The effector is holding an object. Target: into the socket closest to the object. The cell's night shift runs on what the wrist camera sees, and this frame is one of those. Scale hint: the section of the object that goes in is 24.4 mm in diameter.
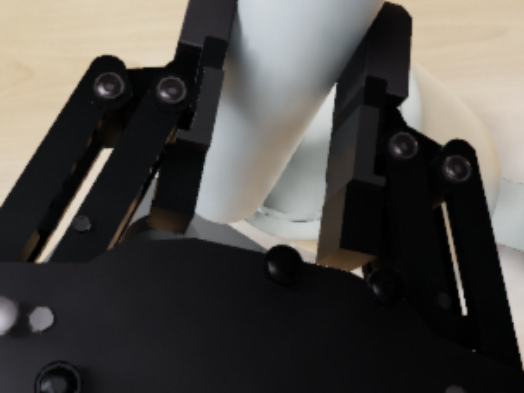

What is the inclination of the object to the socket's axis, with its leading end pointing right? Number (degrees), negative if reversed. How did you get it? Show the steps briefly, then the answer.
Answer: Leading end at [222, 184]
50 mm back along its center line: [264, 93]
If it were straight, that would be at [264, 93]
The difference has a component of 0.1 px left
At about 4.64 px/mm, that's 0.1 / 4.64 = 0.0 mm
Its rear end leans asin(0.0 / 50) = 0° that way
Answer: 0
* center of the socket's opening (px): [162, 252]
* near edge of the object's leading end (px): [207, 222]
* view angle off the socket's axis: 19°
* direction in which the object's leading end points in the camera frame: [-0.20, 0.45, 0.87]
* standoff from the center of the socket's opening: 65.6 mm
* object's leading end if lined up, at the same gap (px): [187, 178]
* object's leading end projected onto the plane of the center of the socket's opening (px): [189, 256]
